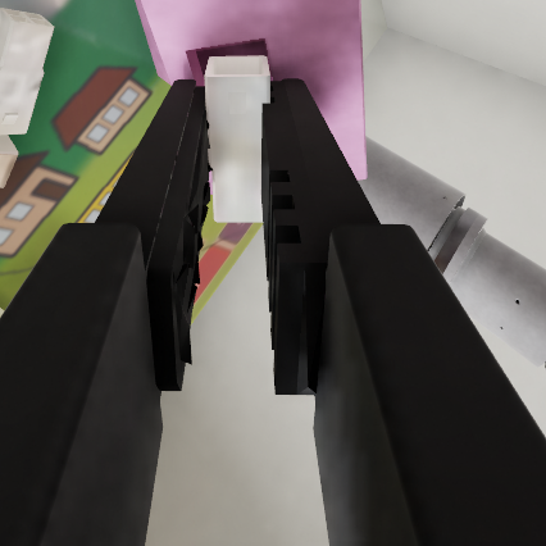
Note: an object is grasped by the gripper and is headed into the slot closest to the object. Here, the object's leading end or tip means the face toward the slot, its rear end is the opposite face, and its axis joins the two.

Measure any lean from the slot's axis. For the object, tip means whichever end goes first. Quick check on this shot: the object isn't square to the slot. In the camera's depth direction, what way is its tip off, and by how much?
Away from the camera, 15°
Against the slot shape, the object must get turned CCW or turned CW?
CCW
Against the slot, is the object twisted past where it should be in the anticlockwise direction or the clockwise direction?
clockwise
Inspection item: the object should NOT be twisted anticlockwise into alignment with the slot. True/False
False
